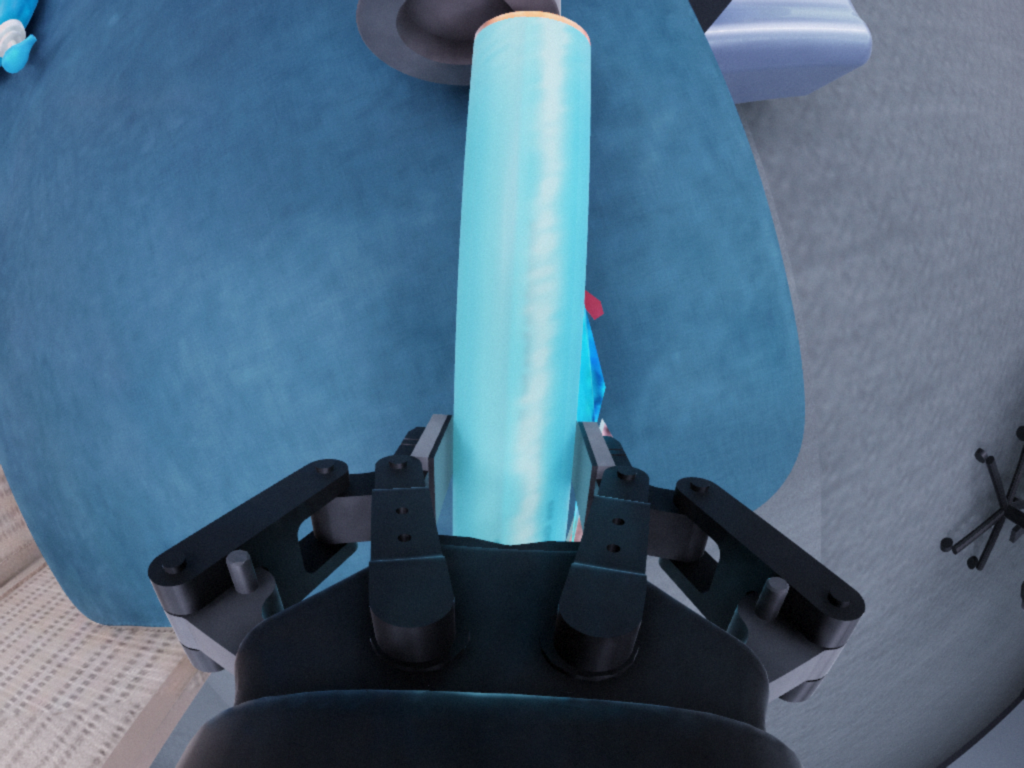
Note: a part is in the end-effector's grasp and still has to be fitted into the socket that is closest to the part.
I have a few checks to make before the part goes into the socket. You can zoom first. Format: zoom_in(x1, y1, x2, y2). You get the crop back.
zoom_in(230, 0, 770, 540)
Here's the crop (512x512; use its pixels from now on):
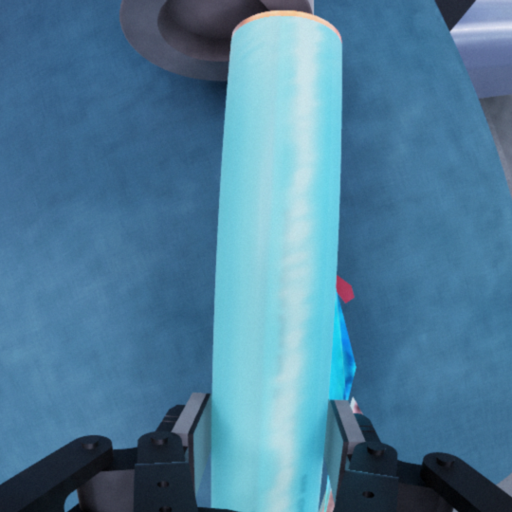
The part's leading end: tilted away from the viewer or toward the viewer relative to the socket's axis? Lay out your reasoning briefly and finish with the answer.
Leading end at [286, 39]
50 mm back along its center line: [281, 154]
If it were straight, that would be at [280, 142]
The difference has a component of 14.4 px away from the viewer
At about 1.45 px/mm, that's 14.4 / 1.45 = 9.9 mm
Its tail end leans asin(9.9 / 50) = 11° that way, so its leading end points toward the viewer
=> Toward
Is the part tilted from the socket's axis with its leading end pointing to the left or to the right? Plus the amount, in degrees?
2 degrees left
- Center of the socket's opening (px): [215, 26]
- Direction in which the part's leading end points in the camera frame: [0.05, -0.98, -0.17]
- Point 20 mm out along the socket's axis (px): [208, 60]
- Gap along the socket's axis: 6.8 mm
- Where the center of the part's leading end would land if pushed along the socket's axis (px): [287, 28]
